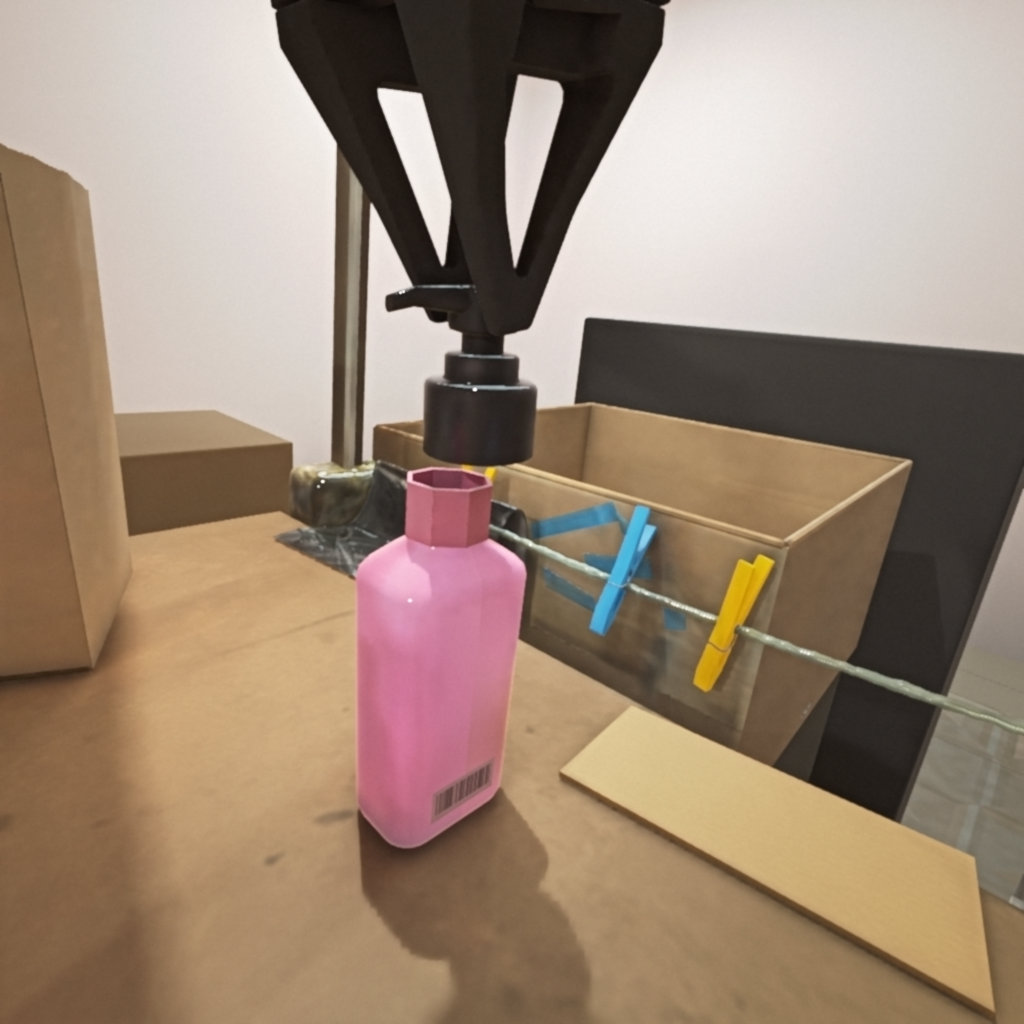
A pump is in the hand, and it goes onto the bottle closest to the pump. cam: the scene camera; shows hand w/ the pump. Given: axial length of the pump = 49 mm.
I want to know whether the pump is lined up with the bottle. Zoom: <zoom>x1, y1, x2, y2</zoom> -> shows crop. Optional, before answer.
<zoom>340, 300, 600, 560</zoom>
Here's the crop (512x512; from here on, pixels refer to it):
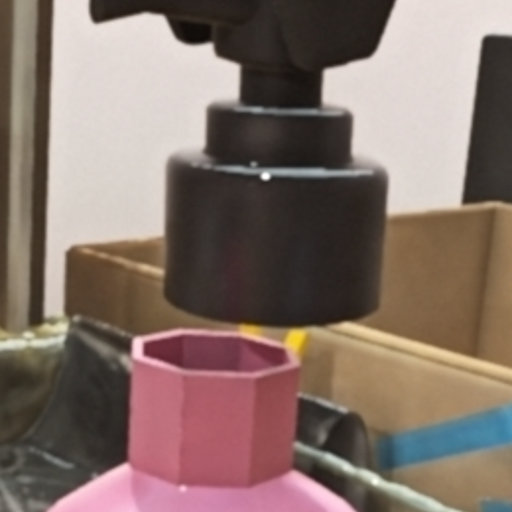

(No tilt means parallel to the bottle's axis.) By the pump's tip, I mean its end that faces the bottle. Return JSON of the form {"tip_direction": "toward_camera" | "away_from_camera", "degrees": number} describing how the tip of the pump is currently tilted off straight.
{"tip_direction": "away_from_camera", "degrees": 3}

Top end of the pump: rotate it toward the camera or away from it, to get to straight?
Away
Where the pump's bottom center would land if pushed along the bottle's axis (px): [267, 364]
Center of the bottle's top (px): [216, 351]

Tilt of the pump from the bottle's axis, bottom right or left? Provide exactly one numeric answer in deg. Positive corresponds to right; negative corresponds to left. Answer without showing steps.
+2

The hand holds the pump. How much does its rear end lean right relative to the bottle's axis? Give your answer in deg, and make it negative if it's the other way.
-2

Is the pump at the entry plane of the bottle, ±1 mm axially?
No
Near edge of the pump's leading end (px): [273, 328]

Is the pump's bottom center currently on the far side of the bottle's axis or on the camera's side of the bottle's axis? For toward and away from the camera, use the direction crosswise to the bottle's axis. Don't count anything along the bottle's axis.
Camera's side

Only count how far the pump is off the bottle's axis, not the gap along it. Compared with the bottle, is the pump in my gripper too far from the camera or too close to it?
It's too close to the camera.
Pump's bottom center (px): [272, 295]

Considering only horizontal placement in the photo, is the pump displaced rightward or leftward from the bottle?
It's displaced rightward.

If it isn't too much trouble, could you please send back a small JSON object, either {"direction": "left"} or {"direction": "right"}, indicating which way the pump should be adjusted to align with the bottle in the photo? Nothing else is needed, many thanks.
{"direction": "left"}
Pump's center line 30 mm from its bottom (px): [280, 106]
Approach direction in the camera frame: [-0.09, 0.95, 0.31]
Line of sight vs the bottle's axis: 75°
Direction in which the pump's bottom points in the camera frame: [-0.06, 0.93, 0.37]
